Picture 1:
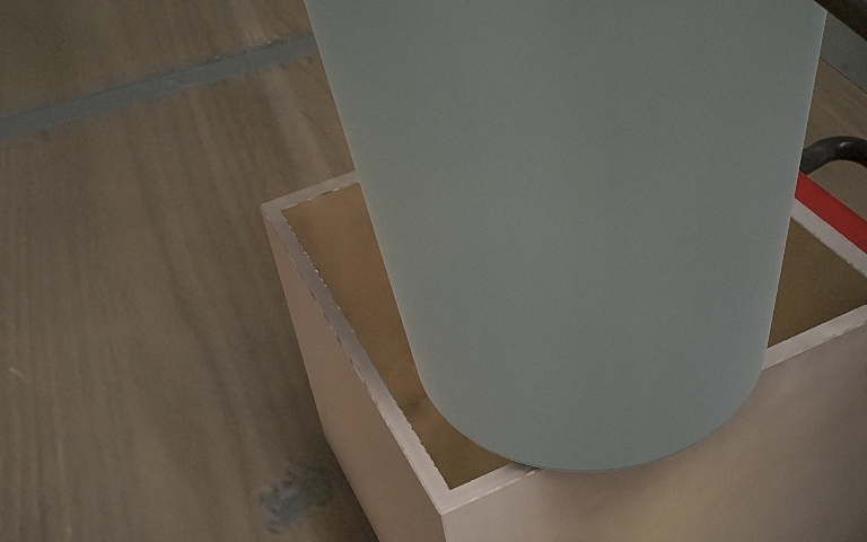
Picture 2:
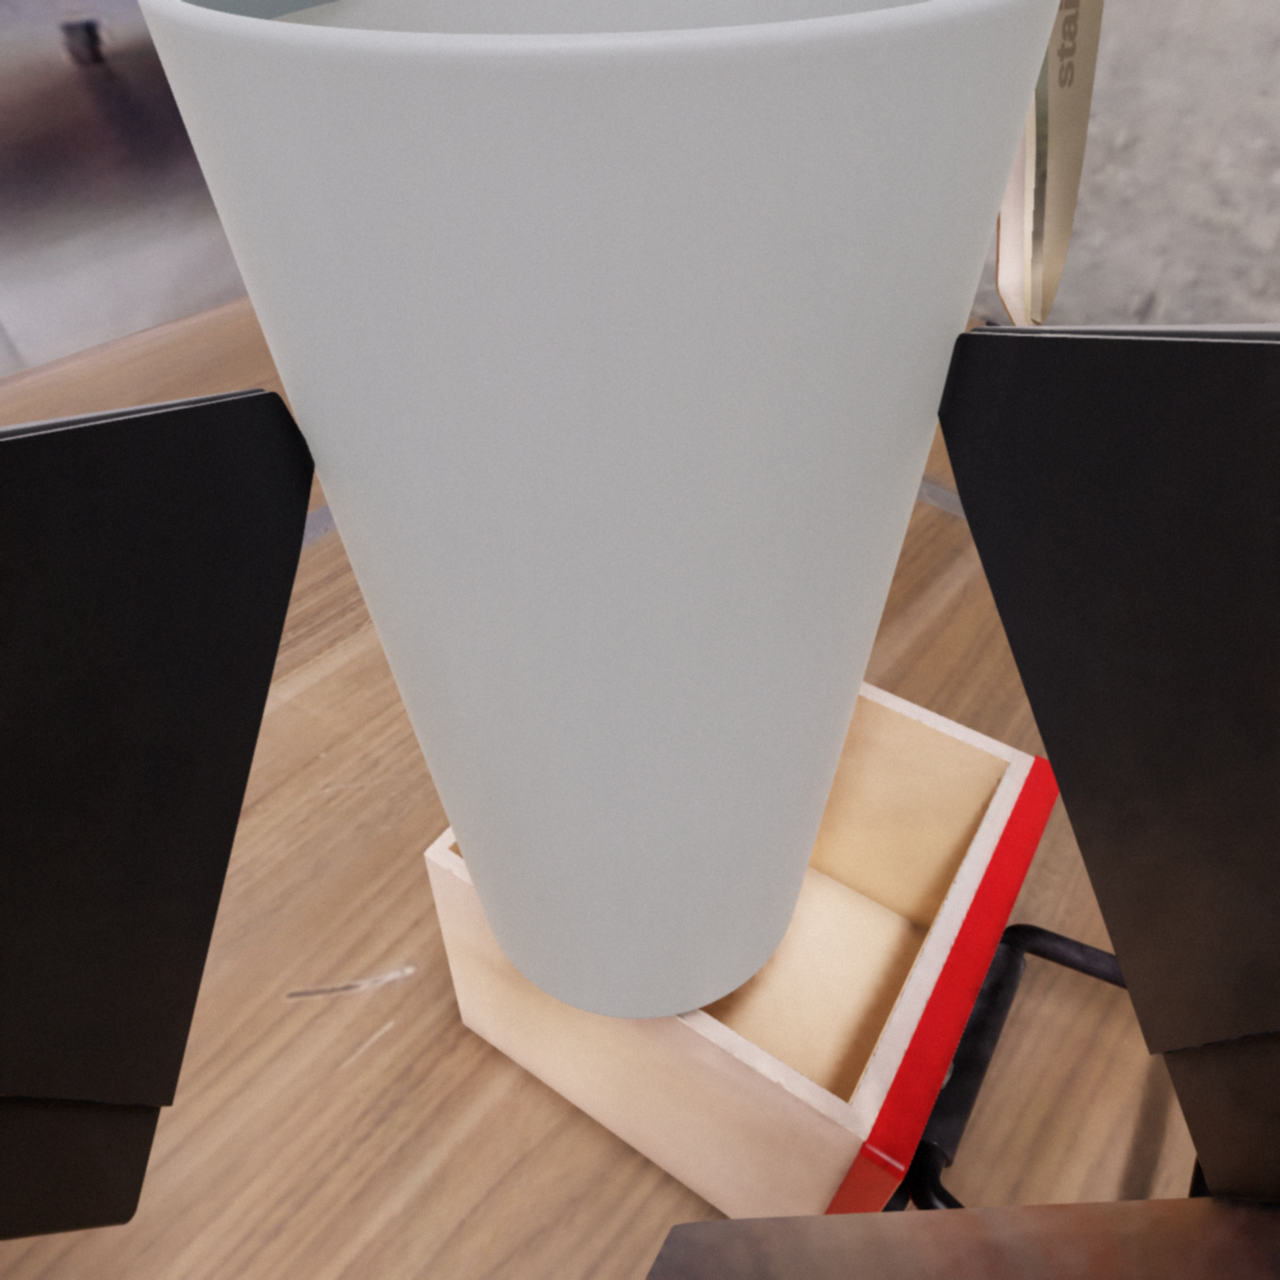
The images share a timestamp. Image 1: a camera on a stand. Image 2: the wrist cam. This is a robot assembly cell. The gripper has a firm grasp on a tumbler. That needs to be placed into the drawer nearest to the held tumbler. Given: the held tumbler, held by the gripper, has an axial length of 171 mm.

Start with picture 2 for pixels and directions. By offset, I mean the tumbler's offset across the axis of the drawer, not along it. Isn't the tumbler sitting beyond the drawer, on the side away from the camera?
No
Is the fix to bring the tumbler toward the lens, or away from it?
Away from the lens, 25 mm.
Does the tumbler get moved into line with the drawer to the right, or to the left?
right
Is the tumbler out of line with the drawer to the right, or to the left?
left
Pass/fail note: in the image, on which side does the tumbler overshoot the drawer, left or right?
Left
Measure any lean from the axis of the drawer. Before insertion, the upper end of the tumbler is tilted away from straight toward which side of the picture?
Left
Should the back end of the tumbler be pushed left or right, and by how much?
Right, 3°
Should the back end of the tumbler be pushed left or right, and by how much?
Right, 3°
